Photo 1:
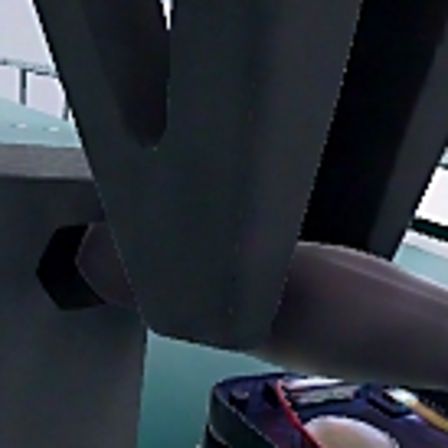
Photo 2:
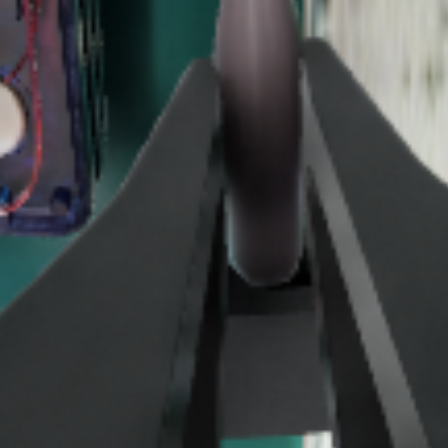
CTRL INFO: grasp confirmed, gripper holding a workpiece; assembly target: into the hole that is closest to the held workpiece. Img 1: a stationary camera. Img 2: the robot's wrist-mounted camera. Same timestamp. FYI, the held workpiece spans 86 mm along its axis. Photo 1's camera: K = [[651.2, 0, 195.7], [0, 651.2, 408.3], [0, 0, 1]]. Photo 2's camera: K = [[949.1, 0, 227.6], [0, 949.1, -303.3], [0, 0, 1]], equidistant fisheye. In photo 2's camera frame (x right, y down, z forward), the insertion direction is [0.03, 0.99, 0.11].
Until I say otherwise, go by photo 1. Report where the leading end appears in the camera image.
(106, 256)
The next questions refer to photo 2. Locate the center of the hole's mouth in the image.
(285, 264)
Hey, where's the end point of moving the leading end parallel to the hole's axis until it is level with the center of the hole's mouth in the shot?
(266, 273)
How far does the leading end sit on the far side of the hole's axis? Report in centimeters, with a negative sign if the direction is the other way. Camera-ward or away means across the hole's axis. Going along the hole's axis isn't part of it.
-0.19
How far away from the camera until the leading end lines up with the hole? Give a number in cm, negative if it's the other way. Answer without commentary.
0.19
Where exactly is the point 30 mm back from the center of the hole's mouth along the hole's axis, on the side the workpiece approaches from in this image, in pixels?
(283, 84)
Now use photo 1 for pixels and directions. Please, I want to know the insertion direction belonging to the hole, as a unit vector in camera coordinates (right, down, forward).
[-0.50, -0.45, 0.74]
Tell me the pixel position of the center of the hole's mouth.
(81, 267)
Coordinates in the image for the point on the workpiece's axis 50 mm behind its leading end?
(438, 340)
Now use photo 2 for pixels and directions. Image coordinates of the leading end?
(266, 266)
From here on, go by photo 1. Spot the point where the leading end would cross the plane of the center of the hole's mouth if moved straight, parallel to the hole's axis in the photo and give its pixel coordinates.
(102, 253)
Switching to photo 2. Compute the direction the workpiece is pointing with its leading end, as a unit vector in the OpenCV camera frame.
[0.04, 0.96, 0.28]
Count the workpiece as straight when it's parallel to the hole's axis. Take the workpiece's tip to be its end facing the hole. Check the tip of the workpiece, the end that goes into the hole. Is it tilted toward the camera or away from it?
Away from it
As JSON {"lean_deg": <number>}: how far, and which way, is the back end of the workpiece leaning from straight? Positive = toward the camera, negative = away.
{"lean_deg": 10}
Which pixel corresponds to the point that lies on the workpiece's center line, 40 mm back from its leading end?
(259, 43)
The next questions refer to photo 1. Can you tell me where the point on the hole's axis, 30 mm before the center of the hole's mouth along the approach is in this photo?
(205, 365)
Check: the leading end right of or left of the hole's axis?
right
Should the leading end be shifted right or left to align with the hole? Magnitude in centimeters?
left, 0.29 cm
